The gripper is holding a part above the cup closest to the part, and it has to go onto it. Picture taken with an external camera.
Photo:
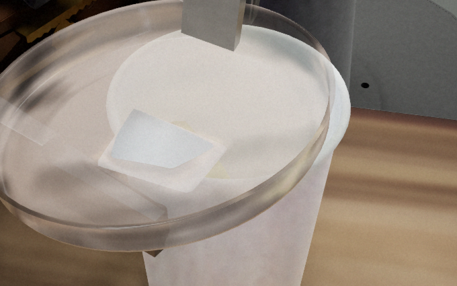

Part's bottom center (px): [160, 130]
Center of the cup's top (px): [229, 95]
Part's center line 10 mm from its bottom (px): [153, 100]
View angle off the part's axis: 52 degrees
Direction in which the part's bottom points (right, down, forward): [0.12, 0.77, 0.63]
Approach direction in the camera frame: [-0.04, 0.73, 0.68]
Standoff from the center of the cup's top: 14.1 mm
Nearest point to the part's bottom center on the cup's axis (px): [230, 58]
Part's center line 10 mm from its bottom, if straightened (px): [159, 101]
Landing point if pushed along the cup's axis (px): [162, 169]
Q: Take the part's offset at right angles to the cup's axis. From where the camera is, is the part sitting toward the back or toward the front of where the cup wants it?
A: front
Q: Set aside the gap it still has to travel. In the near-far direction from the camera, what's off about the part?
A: It's too near the camera.
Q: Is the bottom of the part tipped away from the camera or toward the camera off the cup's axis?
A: Toward
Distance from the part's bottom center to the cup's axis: 34.9 mm
